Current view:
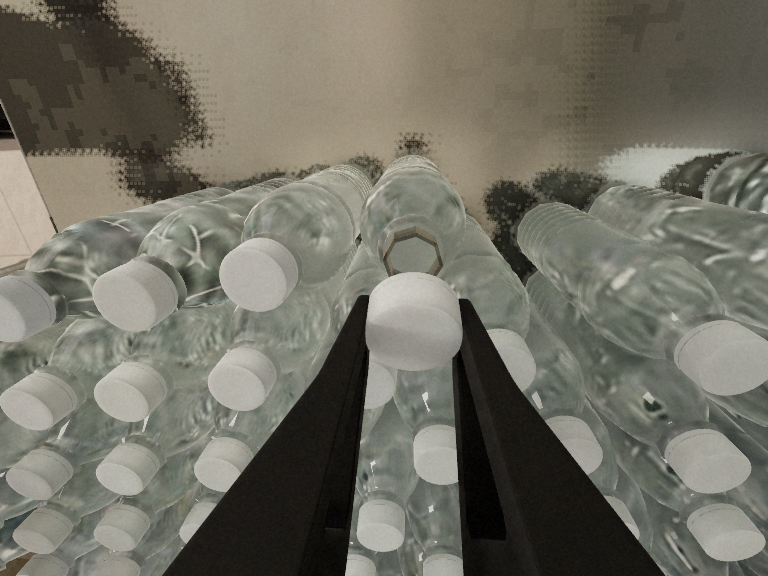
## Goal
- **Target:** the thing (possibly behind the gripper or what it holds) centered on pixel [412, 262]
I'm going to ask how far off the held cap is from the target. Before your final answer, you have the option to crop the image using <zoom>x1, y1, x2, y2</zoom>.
<zoom>320, 170, 530, 380</zoom>
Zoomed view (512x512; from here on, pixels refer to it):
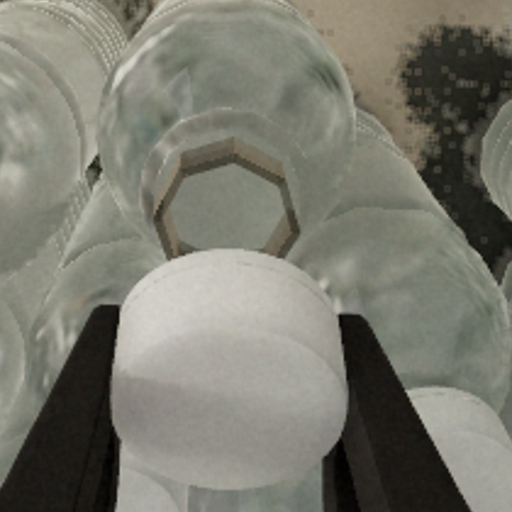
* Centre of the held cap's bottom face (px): [226, 335]
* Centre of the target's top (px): [226, 225]
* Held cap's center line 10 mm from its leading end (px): [227, 391]
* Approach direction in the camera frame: [0.07, -0.41, 0.91]
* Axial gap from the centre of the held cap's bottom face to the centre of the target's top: 27.1 mm
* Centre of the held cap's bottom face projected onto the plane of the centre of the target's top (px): [225, 256]
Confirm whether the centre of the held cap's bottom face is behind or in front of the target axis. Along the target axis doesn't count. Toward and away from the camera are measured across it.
Behind
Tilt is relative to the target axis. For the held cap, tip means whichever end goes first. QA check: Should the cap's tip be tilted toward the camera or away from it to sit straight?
The tip should be tilted 14° away from the camera.
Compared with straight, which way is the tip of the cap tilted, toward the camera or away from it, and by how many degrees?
Toward the camera, 14°
